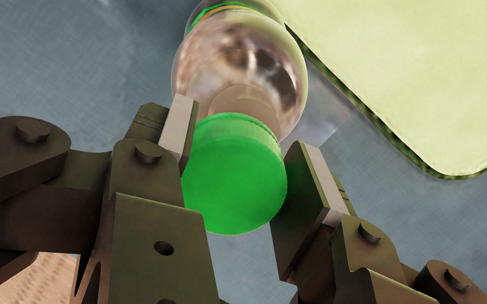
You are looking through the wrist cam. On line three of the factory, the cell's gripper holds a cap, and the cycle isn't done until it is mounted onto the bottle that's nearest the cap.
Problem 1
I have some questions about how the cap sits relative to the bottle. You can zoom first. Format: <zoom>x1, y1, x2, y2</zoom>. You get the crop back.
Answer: <zoom>130, 50, 310, 230</zoom>
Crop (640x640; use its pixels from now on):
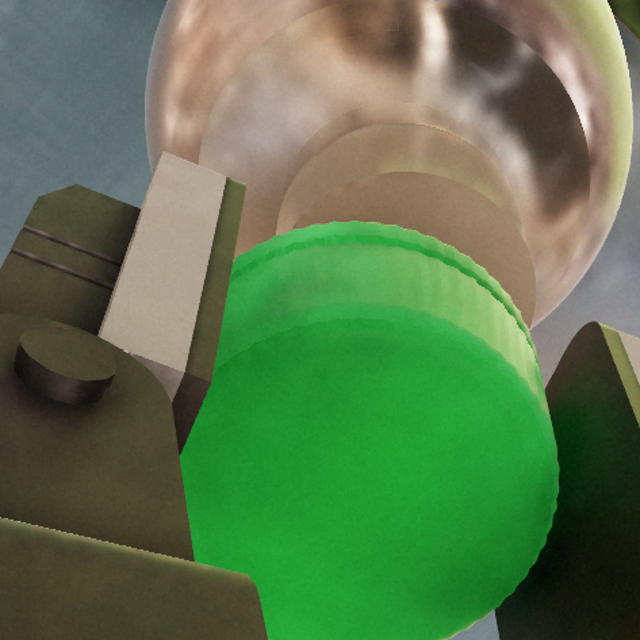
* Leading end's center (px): (353, 392)
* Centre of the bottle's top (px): (404, 297)
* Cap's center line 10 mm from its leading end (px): (355, 450)
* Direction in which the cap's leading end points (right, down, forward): [-0.05, -0.43, 0.90]
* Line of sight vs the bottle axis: 24 degrees
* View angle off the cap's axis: 27 degrees
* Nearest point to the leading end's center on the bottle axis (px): (413, 412)
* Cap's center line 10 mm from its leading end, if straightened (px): (354, 452)
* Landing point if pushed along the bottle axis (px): (352, 279)
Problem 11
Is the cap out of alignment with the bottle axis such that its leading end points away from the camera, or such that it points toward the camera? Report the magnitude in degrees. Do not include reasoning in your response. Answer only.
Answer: 1 degree away
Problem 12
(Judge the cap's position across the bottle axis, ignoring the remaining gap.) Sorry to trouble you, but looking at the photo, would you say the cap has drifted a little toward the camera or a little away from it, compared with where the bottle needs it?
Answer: toward
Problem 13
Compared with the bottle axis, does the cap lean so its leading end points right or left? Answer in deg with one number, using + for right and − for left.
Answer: -1
